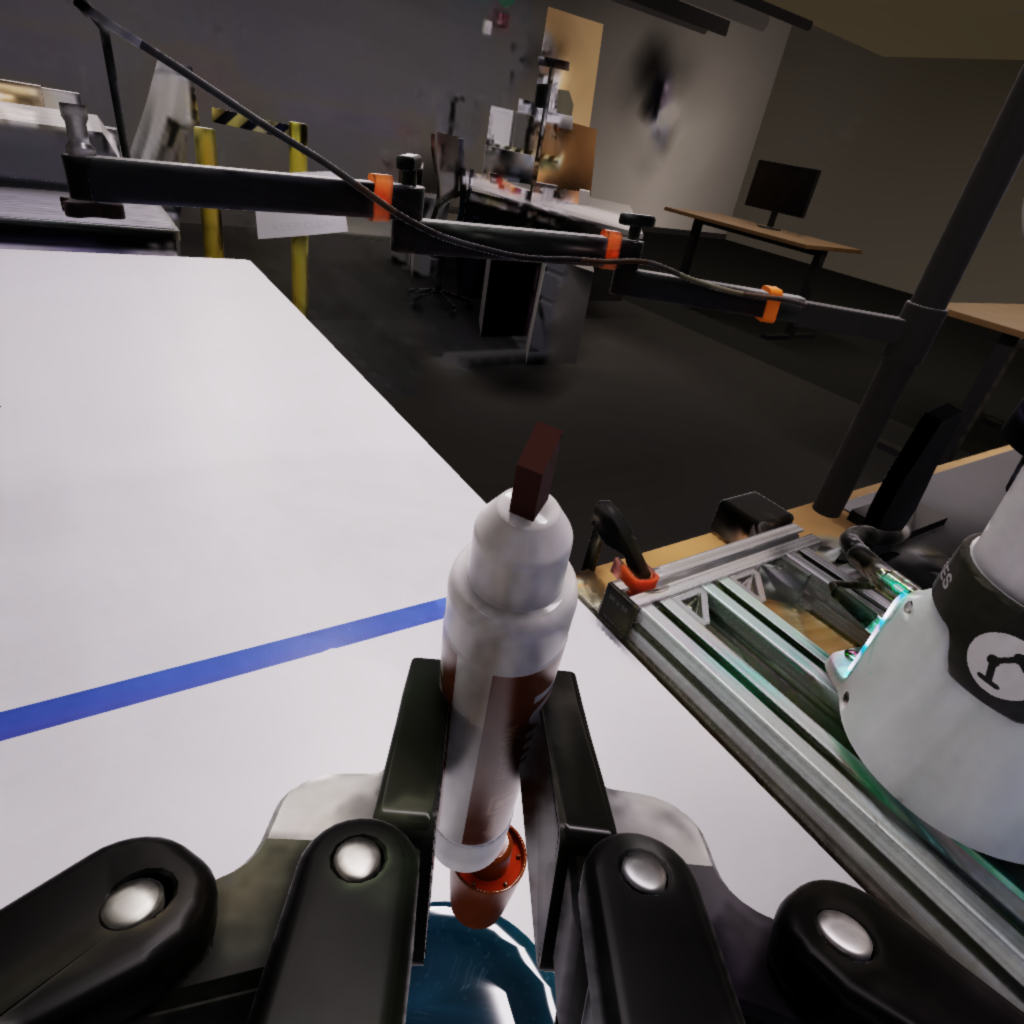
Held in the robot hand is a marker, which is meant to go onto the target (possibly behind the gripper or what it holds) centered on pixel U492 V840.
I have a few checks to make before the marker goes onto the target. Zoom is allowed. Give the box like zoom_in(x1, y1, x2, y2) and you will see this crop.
zoom_in(330, 660, 580, 910)
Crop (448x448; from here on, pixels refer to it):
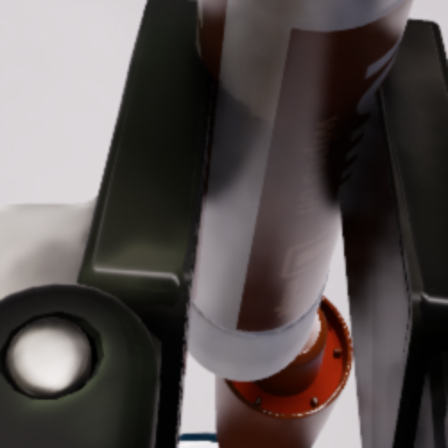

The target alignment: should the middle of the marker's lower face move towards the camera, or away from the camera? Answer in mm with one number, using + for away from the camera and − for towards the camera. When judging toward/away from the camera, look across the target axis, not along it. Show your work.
Bottom at (244, 304), target at (290, 323)
Gap along the axis ≈ 7.4 mm
Pushed straight on, it lands at (238, 336)
Its miss has a component of 25.7 px towards the camera
Scale that way ≈ 7.31 px/mm
Offset = 25.7 / 7.31 = 3.5 mm
Answer: +3.5

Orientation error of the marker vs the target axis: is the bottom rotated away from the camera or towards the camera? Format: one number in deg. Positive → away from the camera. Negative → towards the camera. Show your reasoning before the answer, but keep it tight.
If it were straight, the marker would be seen about 31° from end-on
It's seen about 19° from end-on
Its upper end leans 31 - 19 = 12° towards the camera, so its bottom points away from the camera
Answer: +12

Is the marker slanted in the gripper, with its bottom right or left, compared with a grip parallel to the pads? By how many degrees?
0°

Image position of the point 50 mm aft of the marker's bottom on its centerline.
(280, 120)

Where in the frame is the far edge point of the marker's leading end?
(261, 234)

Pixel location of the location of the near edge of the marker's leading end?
(226, 380)

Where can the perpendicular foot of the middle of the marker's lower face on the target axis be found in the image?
(298, 291)
